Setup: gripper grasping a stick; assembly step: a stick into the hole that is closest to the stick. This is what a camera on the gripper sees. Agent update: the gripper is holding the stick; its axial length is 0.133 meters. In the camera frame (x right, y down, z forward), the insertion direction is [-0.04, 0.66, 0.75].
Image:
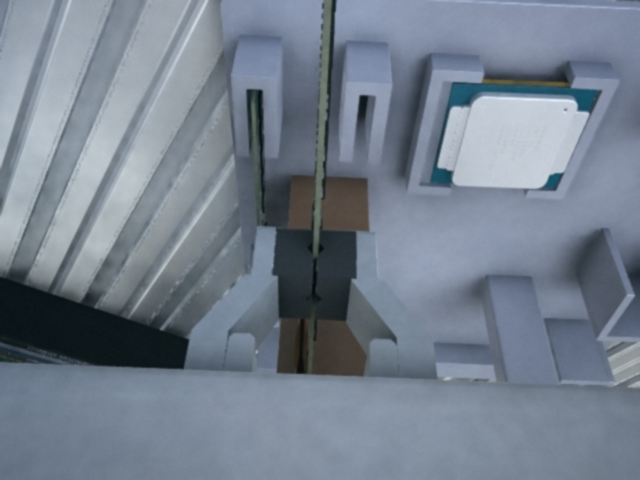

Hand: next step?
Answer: Shift the stick 3.1 mm left. Then slide it straight in.
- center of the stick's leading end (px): (310, 345)
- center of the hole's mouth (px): (300, 348)
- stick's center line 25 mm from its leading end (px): (312, 298)
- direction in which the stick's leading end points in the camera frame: [-0.04, 0.68, 0.73]
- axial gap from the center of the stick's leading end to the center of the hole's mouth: 2.3 mm
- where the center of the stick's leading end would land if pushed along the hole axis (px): (310, 348)
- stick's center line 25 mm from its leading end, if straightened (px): (312, 300)
